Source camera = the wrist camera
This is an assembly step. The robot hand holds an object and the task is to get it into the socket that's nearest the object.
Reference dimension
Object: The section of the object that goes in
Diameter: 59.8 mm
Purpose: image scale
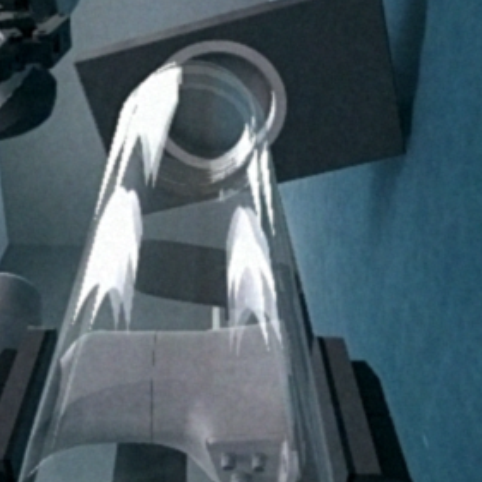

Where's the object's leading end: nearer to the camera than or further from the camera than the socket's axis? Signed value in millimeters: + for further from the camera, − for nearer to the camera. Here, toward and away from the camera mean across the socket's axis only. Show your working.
Leading end at (193, 115), socket at (216, 107)
Gap along the axis ≈ 21.4 mm
Pushed straight in, it lands at (193, 99)
Its miss has a component of 9.2 px nearer to the camera
Scale that way ≈ 1.79 px/mm
Offset = 9.2 / 1.79 = 5.1 mm
Answer: -5.1
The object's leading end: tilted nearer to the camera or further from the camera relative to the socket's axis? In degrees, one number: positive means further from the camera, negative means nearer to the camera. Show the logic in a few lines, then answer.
If it were straight, the object would be seen about 23° from end-on
It's seen about 27° from end-on
Its back end leans 27 - 23 = 4° further from the camera, so its leading end points nearer to the camera
Answer: -4
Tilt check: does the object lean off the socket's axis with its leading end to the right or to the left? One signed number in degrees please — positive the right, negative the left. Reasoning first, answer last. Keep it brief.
Leading end at (193, 115)
50 mm back along its center line: (190, 169)
If it were straight, that would be at (192, 162)
The difference has a component of 2.3 px to the left
At about 2.44 px/mm, that's 2.3 / 2.44 = 0.9 mm
Its back end leans asin(0.9 / 50) = 1° that way, so its leading end points to the right
Answer: 1
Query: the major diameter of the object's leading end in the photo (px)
120 px
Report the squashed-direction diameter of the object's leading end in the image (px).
107 px
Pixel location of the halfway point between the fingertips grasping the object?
(184, 356)
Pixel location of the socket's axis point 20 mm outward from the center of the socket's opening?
(217, 123)
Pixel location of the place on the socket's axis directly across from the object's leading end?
(218, 124)
